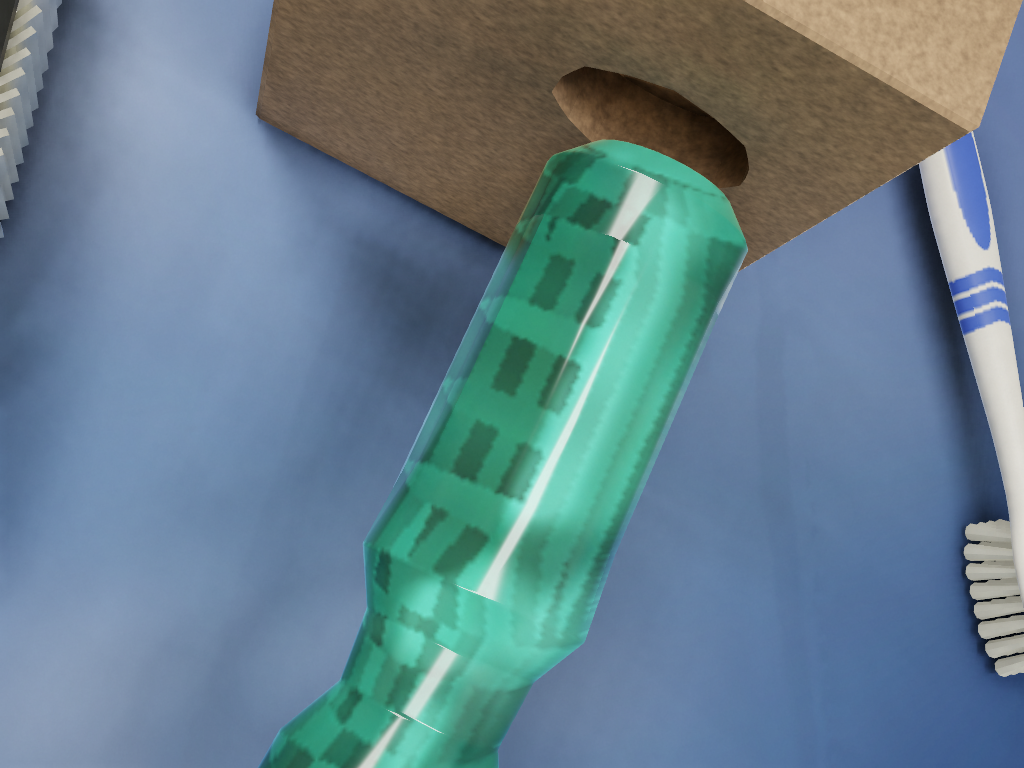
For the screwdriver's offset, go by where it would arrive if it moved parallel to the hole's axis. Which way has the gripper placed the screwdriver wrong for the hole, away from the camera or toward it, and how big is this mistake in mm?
Toward the camera, 8.1 mm.

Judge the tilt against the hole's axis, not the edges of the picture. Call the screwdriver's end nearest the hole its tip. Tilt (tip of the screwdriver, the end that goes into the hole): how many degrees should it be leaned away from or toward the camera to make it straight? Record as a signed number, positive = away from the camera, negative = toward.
7°

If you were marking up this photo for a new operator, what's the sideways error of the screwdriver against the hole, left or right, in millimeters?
Right, 2.9 mm

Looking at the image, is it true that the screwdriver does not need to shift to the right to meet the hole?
Yes
